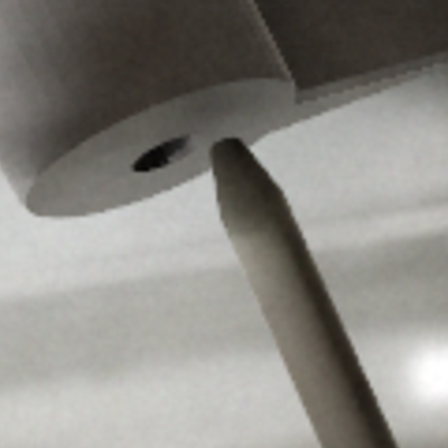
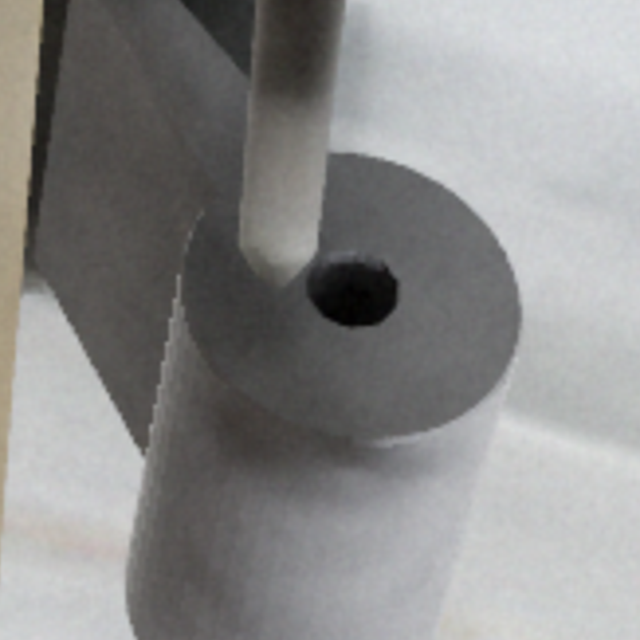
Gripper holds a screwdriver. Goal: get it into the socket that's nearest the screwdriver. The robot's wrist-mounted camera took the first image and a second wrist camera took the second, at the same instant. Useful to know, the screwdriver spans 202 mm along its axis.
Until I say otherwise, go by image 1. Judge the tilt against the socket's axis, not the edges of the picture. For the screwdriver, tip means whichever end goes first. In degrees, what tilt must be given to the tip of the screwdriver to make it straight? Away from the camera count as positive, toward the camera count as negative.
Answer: -15°

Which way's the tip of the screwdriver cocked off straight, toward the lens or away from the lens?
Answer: Away

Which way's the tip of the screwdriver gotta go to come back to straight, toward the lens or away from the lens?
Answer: Toward

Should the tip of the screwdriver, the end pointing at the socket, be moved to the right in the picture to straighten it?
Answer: No

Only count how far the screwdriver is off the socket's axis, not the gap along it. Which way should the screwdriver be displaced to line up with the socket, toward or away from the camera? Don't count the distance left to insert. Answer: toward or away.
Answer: away

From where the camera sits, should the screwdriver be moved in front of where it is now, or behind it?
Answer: behind

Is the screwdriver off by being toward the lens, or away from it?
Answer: Toward the lens, 5 mm.

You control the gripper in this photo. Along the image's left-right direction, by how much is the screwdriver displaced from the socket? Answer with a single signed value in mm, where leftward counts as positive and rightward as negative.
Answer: -5 mm

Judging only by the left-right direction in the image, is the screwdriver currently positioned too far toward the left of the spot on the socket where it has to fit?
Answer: No
